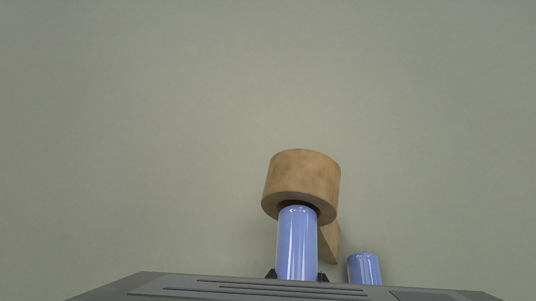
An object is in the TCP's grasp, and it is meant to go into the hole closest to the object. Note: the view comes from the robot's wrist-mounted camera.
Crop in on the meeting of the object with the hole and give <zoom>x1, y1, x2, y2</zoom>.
<zoom>240, 161, 380, 301</zoom>
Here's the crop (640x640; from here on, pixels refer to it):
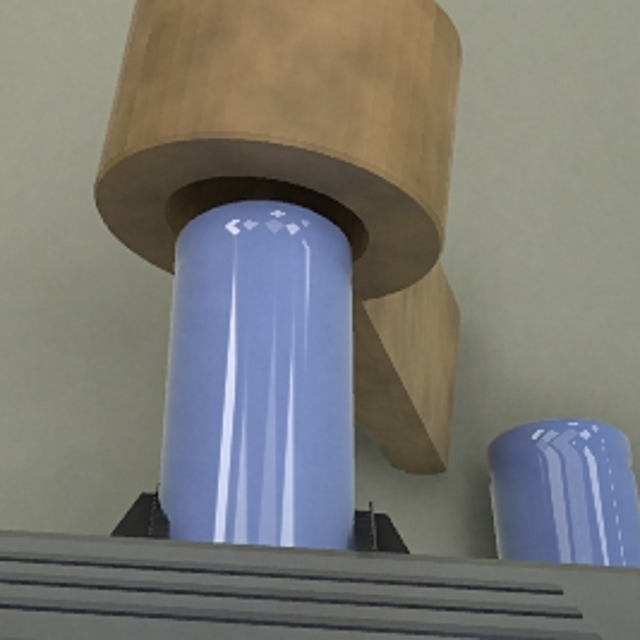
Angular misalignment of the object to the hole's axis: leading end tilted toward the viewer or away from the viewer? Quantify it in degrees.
away, 7.6°
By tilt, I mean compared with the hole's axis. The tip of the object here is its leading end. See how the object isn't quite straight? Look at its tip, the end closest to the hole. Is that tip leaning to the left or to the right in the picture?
Left
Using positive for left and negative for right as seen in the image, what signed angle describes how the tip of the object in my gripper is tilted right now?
6.1°
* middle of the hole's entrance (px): [265, 227]
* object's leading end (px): [263, 244]
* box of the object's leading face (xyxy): [176, 193, 351, 291]
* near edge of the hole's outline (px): [273, 178]
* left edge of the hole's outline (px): [163, 209]
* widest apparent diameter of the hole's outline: 207 px
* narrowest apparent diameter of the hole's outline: 93 px
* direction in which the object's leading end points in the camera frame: [0.08, -0.73, 0.67]
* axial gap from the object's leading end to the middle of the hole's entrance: 2.9 mm
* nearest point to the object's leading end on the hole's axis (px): [261, 251]
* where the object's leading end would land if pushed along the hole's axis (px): [267, 219]
